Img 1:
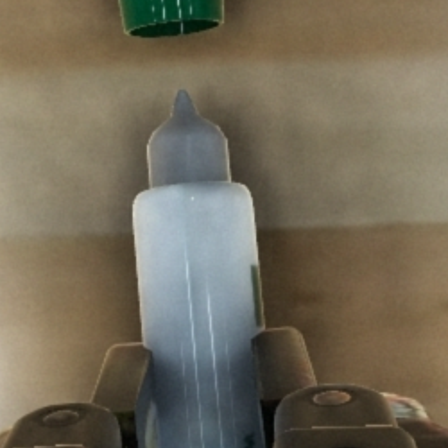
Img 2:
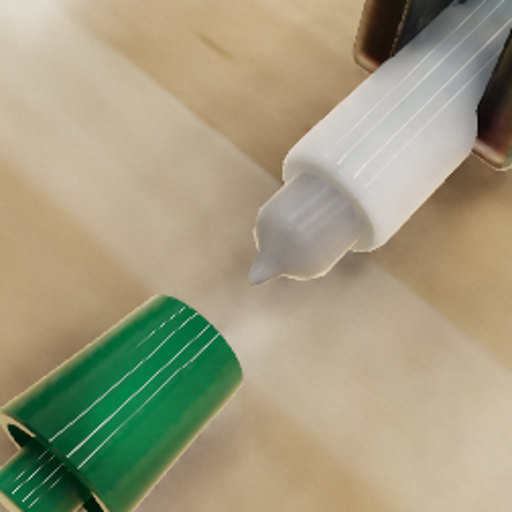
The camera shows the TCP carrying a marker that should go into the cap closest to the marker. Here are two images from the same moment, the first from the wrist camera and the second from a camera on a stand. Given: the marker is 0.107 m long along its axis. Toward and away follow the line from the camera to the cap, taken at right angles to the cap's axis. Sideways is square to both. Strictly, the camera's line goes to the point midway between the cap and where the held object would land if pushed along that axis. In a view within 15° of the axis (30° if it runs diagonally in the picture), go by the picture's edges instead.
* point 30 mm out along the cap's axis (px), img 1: [194, 226]
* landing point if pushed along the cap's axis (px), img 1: [175, 26]
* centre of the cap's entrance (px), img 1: [174, 28]
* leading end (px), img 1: [182, 90]
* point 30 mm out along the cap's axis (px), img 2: [350, 200]
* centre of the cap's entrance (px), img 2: [198, 341]
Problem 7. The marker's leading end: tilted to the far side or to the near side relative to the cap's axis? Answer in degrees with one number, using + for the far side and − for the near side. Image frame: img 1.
7
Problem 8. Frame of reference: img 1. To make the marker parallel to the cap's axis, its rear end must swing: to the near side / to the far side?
far side
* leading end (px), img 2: [249, 283]
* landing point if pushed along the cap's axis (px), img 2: [195, 333]
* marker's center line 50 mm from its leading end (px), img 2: [478, 58]
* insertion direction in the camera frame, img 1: [-0.10, -0.99, 0.04]
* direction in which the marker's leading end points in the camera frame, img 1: [-0.08, -0.98, 0.16]
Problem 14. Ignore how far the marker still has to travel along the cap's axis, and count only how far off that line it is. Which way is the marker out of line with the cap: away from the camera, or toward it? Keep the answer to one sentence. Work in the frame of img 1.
It is out of line toward the camera.
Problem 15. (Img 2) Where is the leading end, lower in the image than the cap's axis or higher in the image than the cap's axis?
higher
